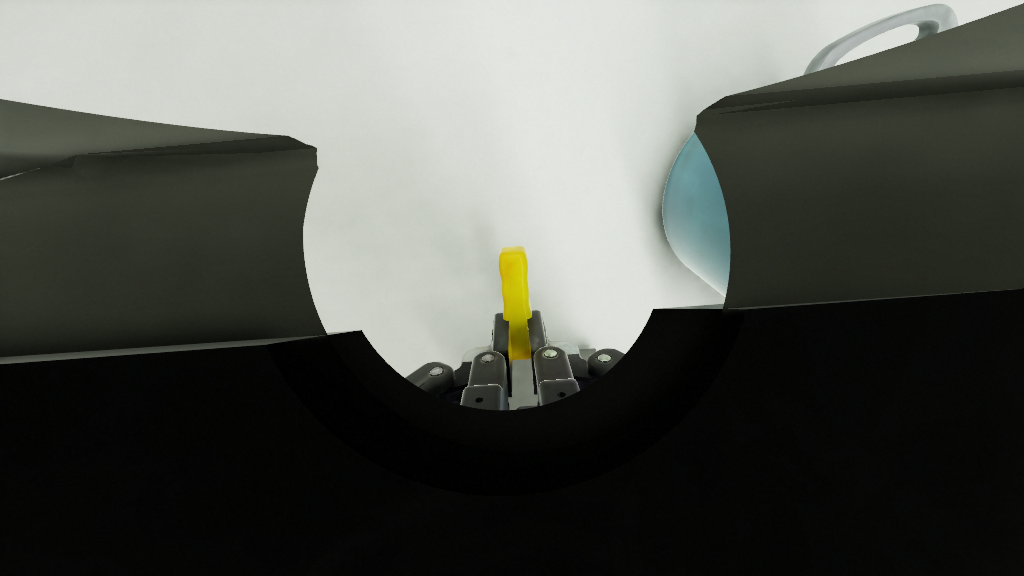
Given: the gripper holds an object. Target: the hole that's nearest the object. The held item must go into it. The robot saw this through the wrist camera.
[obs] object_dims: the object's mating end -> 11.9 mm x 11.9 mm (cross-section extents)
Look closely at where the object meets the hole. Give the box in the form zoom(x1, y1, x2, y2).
zoom(400, 240, 610, 450)
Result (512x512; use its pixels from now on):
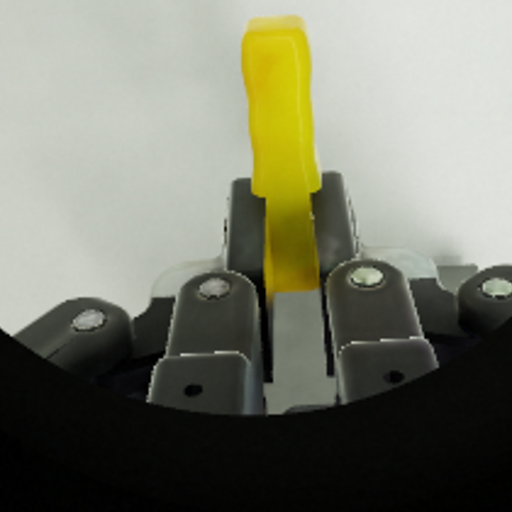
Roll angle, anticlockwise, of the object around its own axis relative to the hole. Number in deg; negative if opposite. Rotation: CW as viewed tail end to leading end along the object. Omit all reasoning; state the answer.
-1
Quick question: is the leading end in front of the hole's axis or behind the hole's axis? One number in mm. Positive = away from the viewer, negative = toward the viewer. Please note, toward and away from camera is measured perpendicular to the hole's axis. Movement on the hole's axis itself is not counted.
3
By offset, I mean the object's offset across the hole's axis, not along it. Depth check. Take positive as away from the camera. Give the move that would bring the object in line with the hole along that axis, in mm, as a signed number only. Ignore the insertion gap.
-3
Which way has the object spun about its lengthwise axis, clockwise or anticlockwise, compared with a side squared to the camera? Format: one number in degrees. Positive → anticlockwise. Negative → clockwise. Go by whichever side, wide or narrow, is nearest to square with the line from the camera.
-4
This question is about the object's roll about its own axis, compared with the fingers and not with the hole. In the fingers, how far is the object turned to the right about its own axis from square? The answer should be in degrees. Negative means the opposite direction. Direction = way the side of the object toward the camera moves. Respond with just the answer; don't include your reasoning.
-3
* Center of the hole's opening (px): x=319, y=430
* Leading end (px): x=294, y=280
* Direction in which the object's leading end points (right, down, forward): [0.08, 0.91, 0.40]
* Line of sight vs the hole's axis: 48 degrees
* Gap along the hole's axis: 35 mm
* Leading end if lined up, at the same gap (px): x=308, y=289
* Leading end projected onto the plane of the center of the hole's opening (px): x=306, y=419
